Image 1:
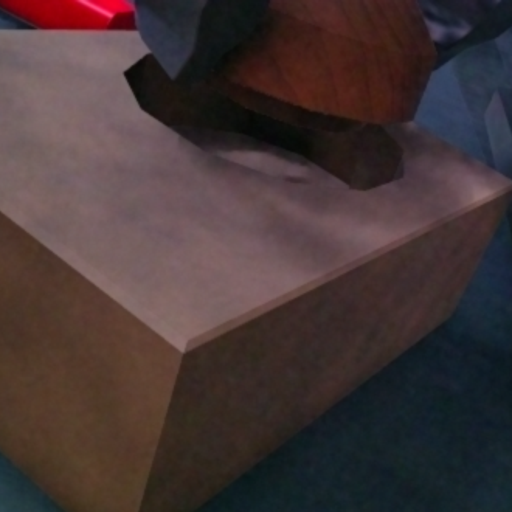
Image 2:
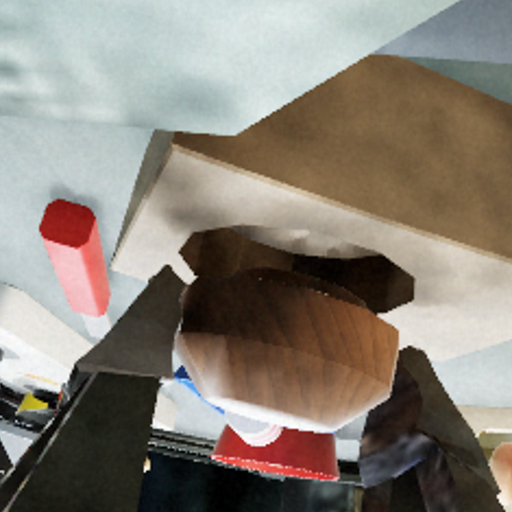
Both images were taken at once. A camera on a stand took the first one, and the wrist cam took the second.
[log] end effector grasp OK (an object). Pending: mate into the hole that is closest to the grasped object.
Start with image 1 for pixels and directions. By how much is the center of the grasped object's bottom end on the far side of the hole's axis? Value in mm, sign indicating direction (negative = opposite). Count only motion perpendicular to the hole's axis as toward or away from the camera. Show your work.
Image 1: leading end at (281, 96), hole at (274, 114)
Image 2: leading end at (297, 295), hole at (296, 278)
Let g be the gap along the axis, d the offset away from image 1's camera, and s the offset to the right in image 1
s ≈ 0.2 mm
In image 1 it looks 3.3 mm out along the axis: 0.94 g + 0.34 d = 3.3
In image 2 it looks 0.8 mm across the axis (right is positive): -0.97 d - 0.25 s = 0.8
Solving: g = 3.8 mm, d = -0.9 mm
Answer: -0.9
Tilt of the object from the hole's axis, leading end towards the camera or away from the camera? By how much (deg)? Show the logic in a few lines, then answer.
If it were straight, the object would be seen about 72° from end-on
It's seen about 76° from end-on
Its back end leans 76 - 72 = 4° away from the camera, so its leading end points towards the camera
Answer: Towards, 4 degrees
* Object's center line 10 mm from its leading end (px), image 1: (298, 37)
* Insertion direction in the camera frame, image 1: [-0.36, 0.78, 0.51]
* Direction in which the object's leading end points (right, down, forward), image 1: [-0.35, 0.82, 0.45]
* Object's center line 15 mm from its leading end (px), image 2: (280, 366)
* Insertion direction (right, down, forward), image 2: [0.13, -0.82, 0.56]
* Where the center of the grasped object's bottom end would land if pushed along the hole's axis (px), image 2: (301, 278)
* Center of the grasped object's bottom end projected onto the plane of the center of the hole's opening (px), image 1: (274, 117)
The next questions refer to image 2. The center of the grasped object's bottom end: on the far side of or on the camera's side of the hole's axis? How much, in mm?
Camera's side, 0.4 mm
